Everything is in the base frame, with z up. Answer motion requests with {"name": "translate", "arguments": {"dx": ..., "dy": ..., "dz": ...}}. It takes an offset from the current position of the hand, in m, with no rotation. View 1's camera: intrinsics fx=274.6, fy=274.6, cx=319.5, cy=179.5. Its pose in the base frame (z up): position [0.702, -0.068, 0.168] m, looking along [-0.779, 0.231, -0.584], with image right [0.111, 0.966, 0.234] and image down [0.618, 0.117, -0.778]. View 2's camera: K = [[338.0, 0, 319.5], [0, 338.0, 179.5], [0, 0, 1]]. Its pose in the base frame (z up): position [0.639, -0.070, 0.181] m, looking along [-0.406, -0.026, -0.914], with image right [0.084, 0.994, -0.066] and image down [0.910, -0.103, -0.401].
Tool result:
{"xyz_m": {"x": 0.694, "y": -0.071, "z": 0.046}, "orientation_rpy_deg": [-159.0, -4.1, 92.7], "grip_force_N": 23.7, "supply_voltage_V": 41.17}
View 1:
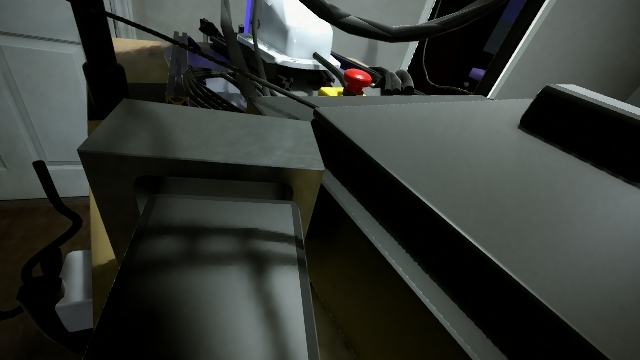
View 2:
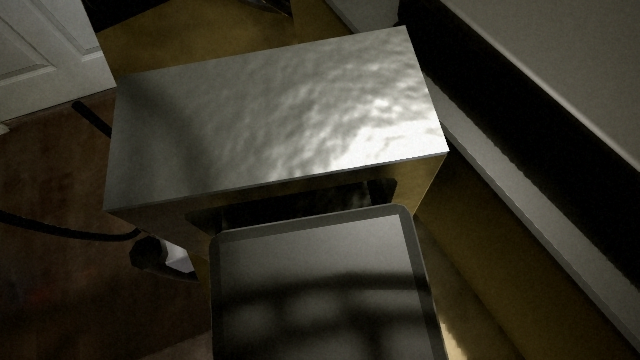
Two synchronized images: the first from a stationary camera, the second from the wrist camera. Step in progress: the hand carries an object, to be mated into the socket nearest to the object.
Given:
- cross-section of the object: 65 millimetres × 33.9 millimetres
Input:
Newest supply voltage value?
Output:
41.17 V
